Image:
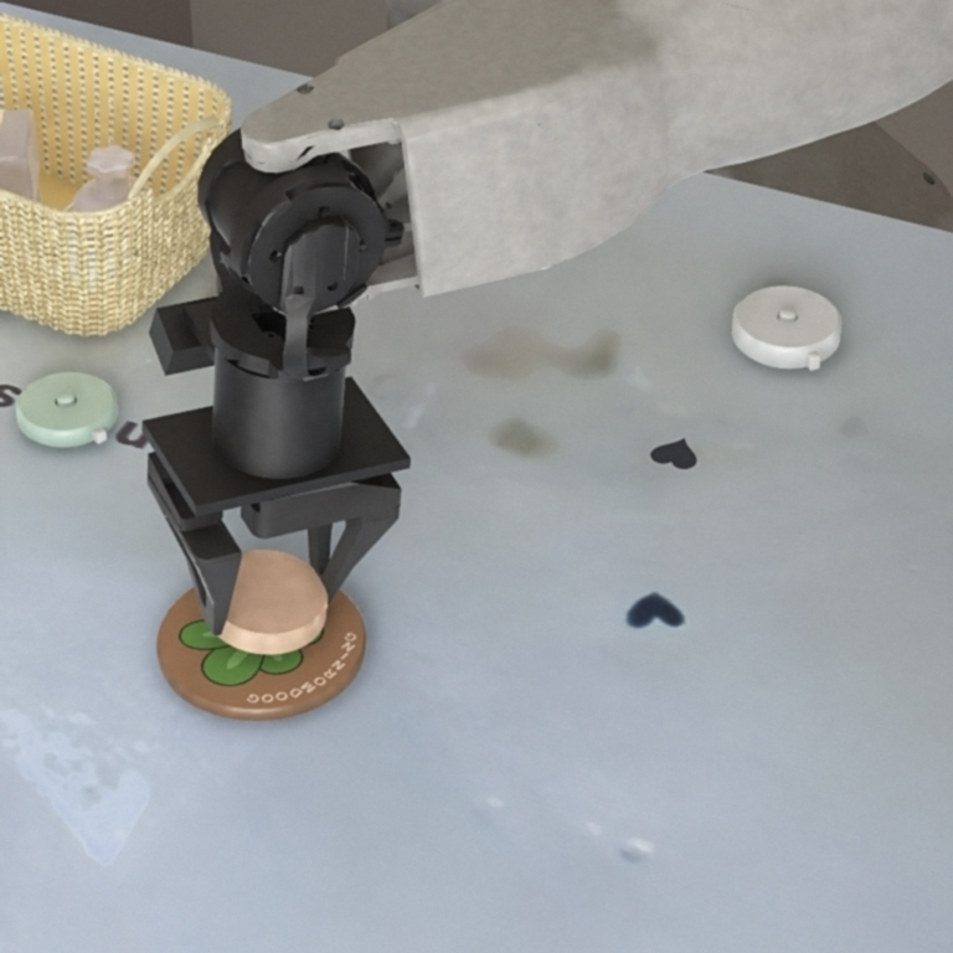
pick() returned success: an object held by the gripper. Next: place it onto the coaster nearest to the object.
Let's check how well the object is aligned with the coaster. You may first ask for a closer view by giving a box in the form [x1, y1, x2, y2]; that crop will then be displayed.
[20, 470, 370, 820]
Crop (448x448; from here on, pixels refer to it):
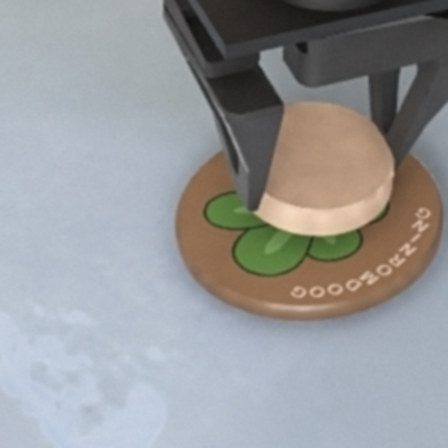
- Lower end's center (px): [313, 181]
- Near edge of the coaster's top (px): [315, 306]
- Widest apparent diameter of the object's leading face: 157 px
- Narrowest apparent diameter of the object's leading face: 111 px
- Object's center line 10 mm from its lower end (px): [315, 162]
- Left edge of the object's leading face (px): [235, 180]
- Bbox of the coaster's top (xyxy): [177, 122, 442, 306]
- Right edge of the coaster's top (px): [443, 203]
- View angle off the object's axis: 45°
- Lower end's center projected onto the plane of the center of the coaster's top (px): [314, 193]

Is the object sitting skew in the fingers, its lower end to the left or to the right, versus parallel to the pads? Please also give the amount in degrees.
0°

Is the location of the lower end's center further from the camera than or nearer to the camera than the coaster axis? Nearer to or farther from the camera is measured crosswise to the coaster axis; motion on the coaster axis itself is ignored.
Further

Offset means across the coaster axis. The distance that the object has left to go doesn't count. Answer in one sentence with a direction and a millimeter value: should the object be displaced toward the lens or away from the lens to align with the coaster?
It should be displaced 9.6 mm toward the lens.

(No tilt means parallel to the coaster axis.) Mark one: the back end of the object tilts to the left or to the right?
right

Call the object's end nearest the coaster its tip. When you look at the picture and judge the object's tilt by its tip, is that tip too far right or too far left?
The tip is too far left.

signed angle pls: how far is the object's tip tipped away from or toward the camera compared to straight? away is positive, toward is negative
+3°
